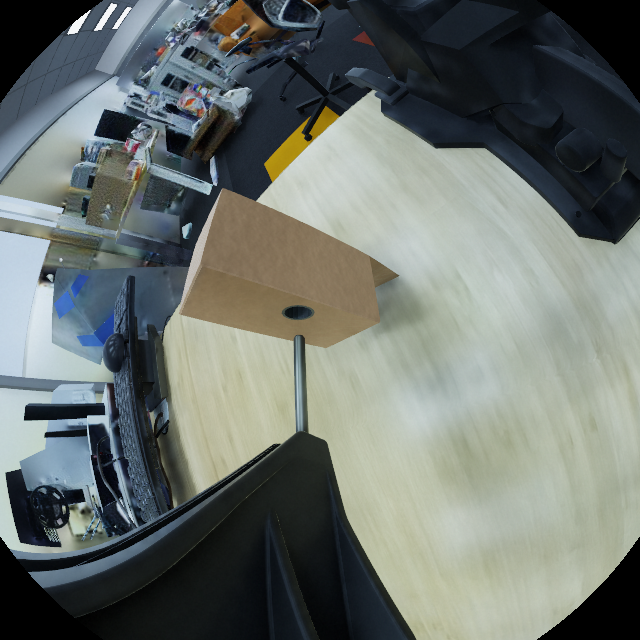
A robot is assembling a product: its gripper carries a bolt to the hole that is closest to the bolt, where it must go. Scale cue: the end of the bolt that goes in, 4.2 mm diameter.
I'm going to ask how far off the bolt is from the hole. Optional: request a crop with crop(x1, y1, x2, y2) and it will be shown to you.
crop(200, 250, 370, 420)
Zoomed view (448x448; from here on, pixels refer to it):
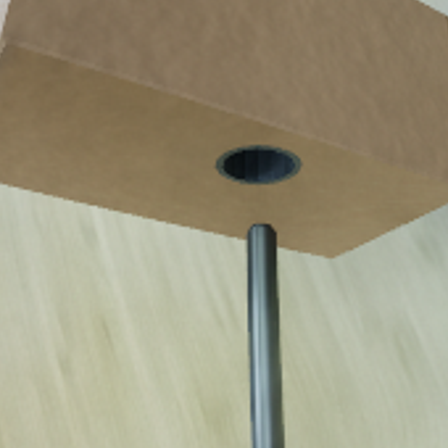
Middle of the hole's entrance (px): (258, 166)
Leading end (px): (261, 227)
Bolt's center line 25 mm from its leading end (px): (266, 405)
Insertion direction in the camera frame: [-0.04, -0.90, 0.43]
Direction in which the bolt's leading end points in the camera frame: [-0.05, -0.90, 0.44]

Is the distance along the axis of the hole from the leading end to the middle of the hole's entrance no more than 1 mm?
No
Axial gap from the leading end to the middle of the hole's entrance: 8 mm
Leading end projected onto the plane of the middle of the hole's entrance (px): (260, 176)
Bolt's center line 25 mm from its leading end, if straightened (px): (264, 406)

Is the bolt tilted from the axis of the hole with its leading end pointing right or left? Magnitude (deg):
Left, 0.6 degrees

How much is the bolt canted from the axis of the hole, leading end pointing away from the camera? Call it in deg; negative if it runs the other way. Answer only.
0.7

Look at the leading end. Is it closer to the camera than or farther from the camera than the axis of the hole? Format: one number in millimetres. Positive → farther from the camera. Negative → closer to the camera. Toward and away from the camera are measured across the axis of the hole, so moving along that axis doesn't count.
3

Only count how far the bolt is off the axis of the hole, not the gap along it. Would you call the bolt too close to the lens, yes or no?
No
